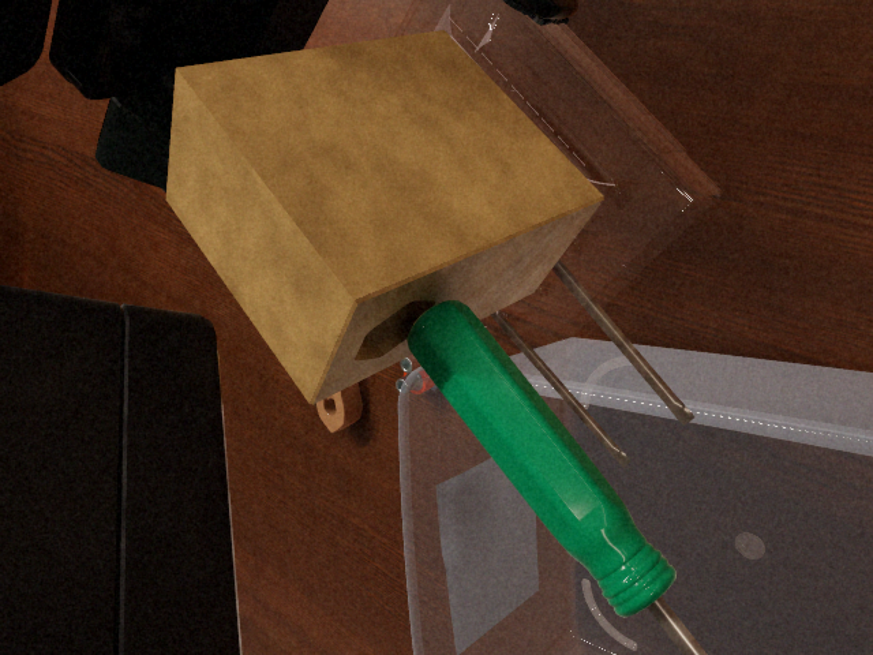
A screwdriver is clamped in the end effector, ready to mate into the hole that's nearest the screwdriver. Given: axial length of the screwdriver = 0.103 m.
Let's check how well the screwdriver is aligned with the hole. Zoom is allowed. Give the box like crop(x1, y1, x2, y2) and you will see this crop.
crop(340, 180, 700, 540)
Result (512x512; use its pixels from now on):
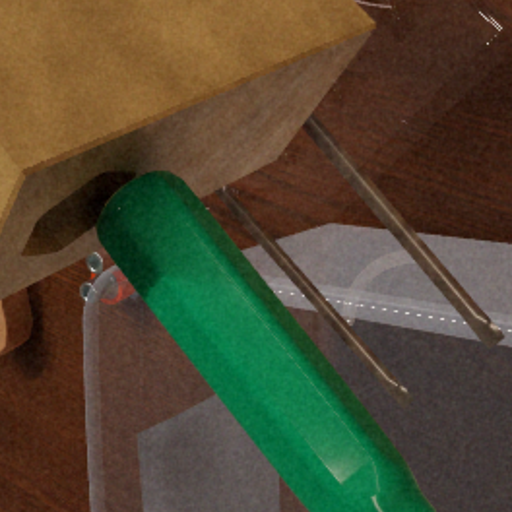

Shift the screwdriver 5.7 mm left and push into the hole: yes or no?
Yes. It's already straight, so go ahead.

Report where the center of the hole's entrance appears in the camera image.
[79, 214]

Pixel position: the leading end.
[126, 191]

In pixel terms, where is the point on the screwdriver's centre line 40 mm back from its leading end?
[358, 487]

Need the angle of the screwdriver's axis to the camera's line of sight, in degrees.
72°

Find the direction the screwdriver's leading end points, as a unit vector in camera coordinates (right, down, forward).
[-0.59, -0.75, 0.28]

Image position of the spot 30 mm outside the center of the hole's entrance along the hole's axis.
[246, 429]

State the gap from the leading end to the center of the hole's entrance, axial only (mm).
1.4 mm

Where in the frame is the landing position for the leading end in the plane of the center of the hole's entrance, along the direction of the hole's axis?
[119, 182]
